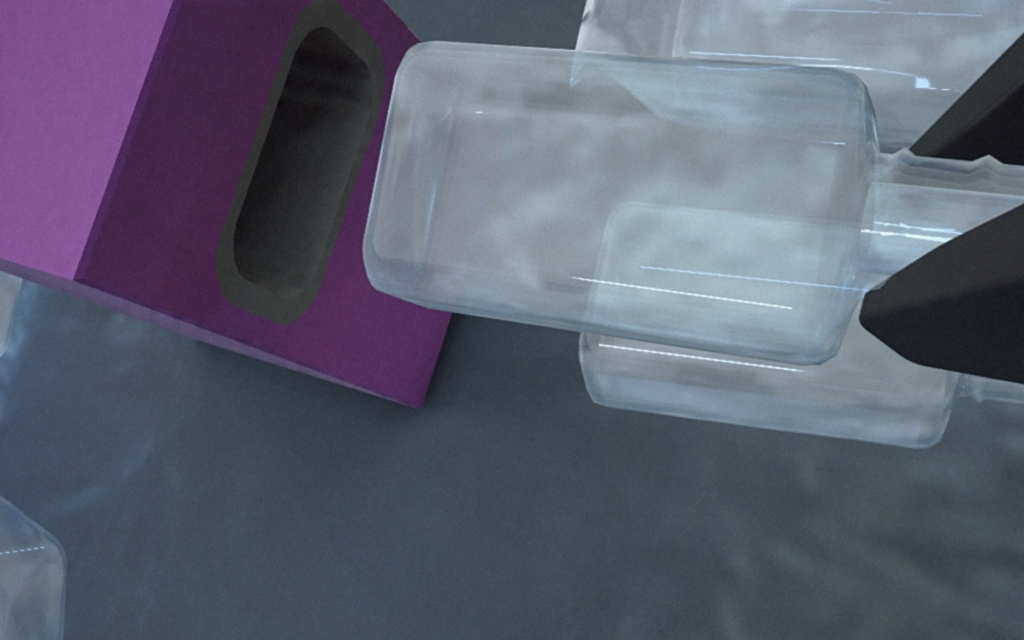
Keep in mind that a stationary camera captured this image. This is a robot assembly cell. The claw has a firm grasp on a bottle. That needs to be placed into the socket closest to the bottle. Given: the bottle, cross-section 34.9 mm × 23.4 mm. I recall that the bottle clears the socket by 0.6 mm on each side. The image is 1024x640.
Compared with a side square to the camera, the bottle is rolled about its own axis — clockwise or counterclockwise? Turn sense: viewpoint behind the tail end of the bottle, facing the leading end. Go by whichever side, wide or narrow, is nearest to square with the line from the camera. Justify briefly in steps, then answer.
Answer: Across its leading end, its midline runs from (385, 294) to (431, 57)
Square to the camera, that would run from (396, 296) to (421, 51)
So it's rolled about 11° clockwise
So: clockwise
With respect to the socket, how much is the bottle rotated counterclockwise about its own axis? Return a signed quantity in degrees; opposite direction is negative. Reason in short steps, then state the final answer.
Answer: Across its leading end, its midline runs from (385, 294) to (431, 57)
Matched to the socket, that would run from (381, 293) to (435, 60)
So it's rolled about 4° counterclockwise
So: 4
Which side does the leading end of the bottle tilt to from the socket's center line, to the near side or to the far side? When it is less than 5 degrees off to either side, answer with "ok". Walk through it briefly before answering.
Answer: If it were straight, the bottle would be seen about 65° from end-on
It's seen about 63° from end-on
Its tail end leans 65 - 63 = 2° to the near side, so its leading end points to the far side
So: ok
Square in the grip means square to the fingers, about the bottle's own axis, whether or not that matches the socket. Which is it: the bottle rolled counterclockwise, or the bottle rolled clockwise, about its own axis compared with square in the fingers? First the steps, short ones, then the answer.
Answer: Across its leading end, its midline runs from (385, 294) to (431, 57)
Square in the fingers, that would run from (362, 271) to (451, 87)
So it's rolled about 27° counterclockwise
So: counterclockwise
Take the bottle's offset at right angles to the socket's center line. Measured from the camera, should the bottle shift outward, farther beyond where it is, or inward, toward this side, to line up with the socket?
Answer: Inward
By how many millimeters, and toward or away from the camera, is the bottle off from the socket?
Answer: 4.2 mm away from the camera.
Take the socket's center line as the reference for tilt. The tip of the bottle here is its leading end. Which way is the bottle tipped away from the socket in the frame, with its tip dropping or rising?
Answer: dropping
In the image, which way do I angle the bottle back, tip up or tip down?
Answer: Tip up
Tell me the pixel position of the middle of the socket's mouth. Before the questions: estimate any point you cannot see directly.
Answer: (307, 166)
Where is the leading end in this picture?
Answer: (409, 175)
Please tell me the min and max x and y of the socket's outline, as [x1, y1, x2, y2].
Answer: [234, 26, 371, 297]
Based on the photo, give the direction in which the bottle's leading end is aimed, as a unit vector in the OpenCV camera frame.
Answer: [-0.92, -0.14, 0.37]
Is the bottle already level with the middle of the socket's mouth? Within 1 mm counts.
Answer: no
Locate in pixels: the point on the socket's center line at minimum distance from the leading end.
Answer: (392, 187)
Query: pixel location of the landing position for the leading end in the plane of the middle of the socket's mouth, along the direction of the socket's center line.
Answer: (325, 154)
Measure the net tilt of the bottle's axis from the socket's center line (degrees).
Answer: 7 degrees
